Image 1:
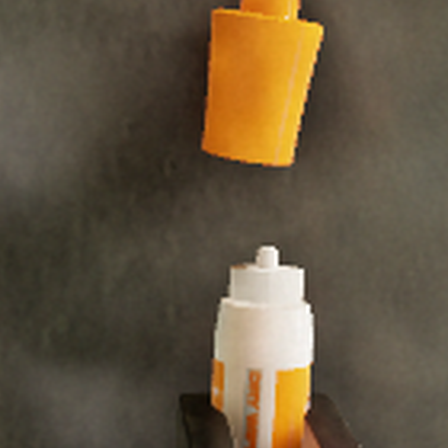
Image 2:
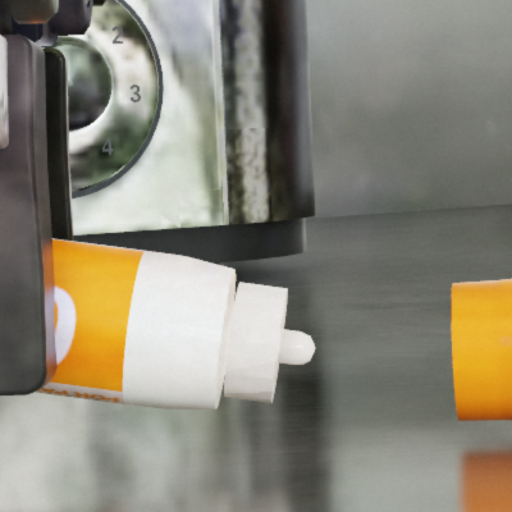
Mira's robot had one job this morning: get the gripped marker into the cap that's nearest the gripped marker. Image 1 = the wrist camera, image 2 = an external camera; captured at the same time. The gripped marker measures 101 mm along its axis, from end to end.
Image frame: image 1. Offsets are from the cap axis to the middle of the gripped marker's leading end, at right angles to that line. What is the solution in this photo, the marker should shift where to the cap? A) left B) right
A
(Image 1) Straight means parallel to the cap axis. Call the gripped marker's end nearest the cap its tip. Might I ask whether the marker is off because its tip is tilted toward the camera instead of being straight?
No
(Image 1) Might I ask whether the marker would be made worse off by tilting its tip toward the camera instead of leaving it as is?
No
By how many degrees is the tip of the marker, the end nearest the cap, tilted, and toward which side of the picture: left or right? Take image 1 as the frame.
7° to the left
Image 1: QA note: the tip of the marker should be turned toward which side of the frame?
Right
